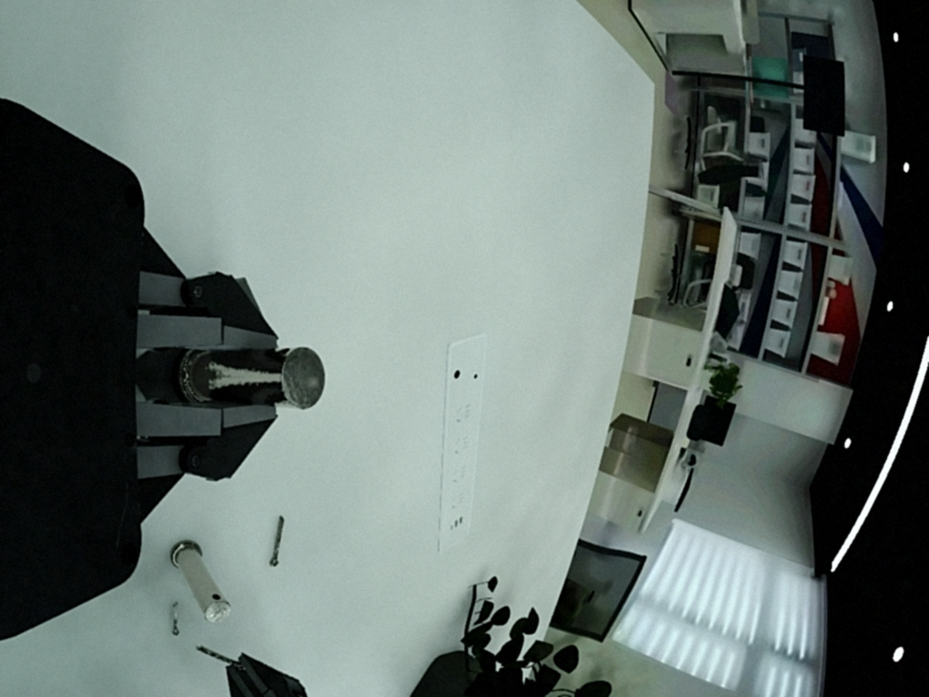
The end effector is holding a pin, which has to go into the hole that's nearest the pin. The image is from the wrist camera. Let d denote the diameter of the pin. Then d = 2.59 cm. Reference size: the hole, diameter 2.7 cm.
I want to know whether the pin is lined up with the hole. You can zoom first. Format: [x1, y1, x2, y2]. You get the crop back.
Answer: [140, 270, 370, 500]
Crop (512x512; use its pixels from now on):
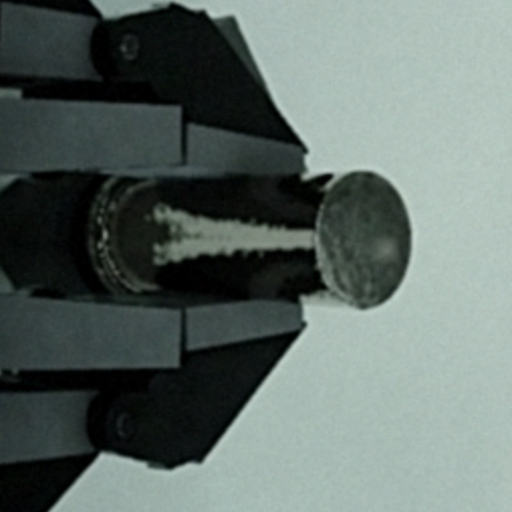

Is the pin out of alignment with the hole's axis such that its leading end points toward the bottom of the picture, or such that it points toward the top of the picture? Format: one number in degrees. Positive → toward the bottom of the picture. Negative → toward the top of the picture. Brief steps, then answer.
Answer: Leading end at (139, 234)
50 mm back along its center line: (301, 238)
If it were straight, that would be at (289, 258)
The difference has a component of 21.2 px toward the top of the picture
At about 6.66 px/mm, that's 21.2 / 6.66 = 3.2 mm
Its rear end leans asin(3.2 / 50) = 4° that way, so its leading end points toward the bottom of the picture
=> 4

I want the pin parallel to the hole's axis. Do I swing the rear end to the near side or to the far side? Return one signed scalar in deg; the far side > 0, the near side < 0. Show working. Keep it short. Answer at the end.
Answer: Leading end at (139, 234)
50 mm back along its center line: (301, 238)
If it were straight, that would be at (289, 258)
The difference has a component of 10.7 px to the far side
At about 5.13 px/mm, that's 10.7 / 5.13 = 2.1 mm
Its rear end leans asin(2.1 / 50) = 2° that way, so its leading end points to the near side
=> -2
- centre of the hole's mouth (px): (131, 235)
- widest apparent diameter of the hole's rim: 143 px
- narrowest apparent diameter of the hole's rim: 119 px
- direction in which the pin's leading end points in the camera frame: [-0.91, 0.03, 0.41]
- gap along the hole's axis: 1.6 mm
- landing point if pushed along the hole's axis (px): (135, 233)
